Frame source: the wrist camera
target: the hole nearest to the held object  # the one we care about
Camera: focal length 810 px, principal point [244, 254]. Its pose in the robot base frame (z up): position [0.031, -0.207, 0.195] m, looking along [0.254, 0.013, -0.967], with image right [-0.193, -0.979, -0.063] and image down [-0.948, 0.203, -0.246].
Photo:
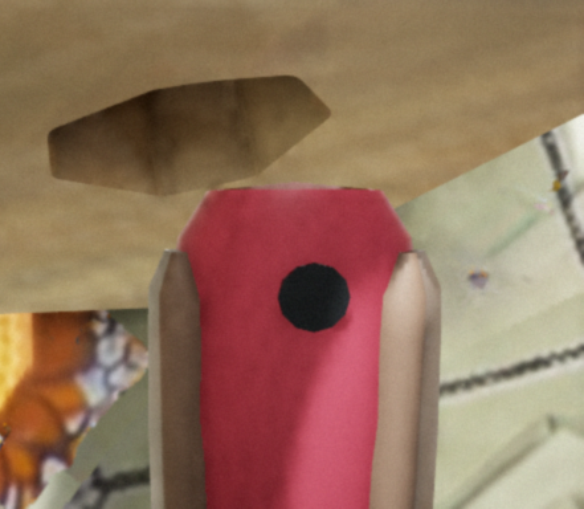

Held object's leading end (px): [294, 181]
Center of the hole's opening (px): [188, 143]
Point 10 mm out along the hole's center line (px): [203, 217]
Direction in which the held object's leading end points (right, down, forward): [0.01, -1.00, -0.05]
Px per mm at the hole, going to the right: 8.0
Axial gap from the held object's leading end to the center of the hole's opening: 13.3 mm
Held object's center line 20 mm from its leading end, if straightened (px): [338, 374]
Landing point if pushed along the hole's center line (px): [268, 66]
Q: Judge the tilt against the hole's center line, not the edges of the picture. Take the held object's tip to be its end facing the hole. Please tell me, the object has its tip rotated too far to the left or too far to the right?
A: Too far to the right.
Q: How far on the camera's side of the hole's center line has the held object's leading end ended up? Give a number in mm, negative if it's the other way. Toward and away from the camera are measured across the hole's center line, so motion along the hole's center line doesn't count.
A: 15.7
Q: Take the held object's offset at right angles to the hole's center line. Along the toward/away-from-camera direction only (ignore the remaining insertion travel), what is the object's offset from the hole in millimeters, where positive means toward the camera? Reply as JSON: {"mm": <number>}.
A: {"mm": 15.7}
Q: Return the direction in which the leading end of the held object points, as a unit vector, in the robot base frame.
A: [0.93, -0.21, 0.29]
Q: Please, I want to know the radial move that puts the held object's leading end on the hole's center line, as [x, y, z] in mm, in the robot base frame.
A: [0.0, 10.8, -15.7]
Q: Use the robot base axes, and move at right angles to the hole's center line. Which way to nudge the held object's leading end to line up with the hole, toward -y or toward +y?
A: +y
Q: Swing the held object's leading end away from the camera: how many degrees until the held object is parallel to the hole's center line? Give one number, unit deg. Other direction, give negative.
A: 17
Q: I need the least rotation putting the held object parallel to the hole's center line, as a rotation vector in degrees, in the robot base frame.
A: [0, 17, 12]
